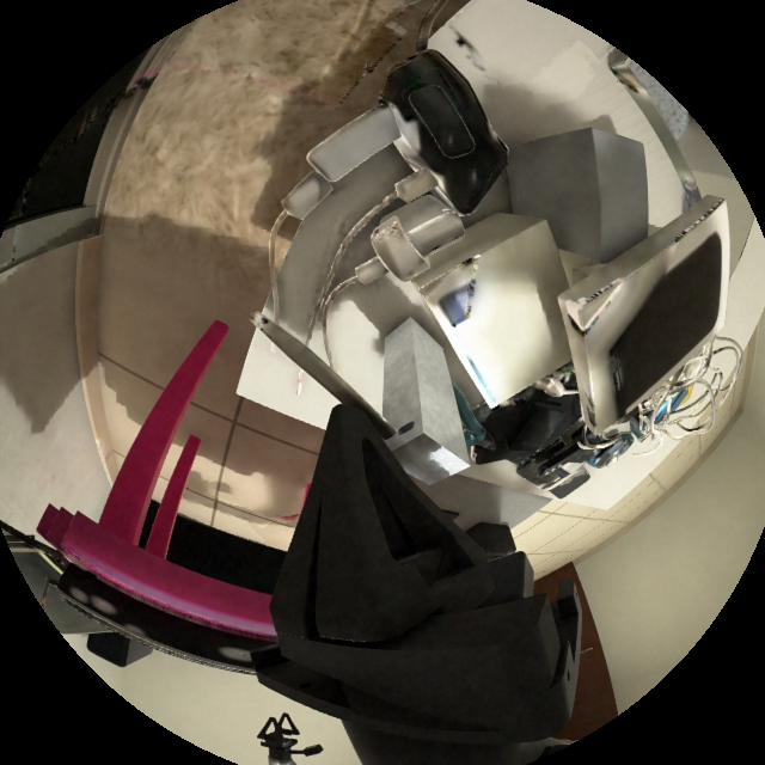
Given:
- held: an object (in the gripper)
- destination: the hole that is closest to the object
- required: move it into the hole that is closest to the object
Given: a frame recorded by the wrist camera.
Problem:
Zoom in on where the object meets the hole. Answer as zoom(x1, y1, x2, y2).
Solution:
zoom(320, 350, 440, 470)
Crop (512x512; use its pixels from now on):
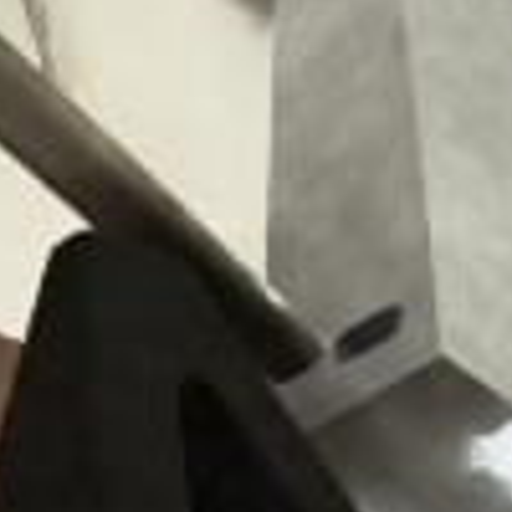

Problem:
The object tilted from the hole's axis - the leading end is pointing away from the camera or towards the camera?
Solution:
Towards

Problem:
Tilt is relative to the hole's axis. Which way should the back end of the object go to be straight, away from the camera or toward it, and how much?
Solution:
Toward the camera, 14 degrees.

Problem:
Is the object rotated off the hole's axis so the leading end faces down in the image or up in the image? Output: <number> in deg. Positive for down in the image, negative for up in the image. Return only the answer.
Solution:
6

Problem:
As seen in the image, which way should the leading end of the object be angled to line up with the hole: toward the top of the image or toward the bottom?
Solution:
top

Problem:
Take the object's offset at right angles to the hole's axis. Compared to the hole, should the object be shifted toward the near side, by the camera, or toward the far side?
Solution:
Toward the near side, 1.9 mm.

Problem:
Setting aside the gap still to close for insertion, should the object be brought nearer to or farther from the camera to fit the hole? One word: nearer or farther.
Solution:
nearer

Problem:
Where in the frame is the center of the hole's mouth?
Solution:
(367, 334)

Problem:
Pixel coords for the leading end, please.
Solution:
(308, 370)

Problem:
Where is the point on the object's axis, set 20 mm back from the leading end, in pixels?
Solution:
(156, 241)

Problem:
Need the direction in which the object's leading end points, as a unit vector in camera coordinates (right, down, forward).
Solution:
[0.73, 0.66, 0.20]

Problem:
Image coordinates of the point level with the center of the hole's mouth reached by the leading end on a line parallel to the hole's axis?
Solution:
(323, 380)
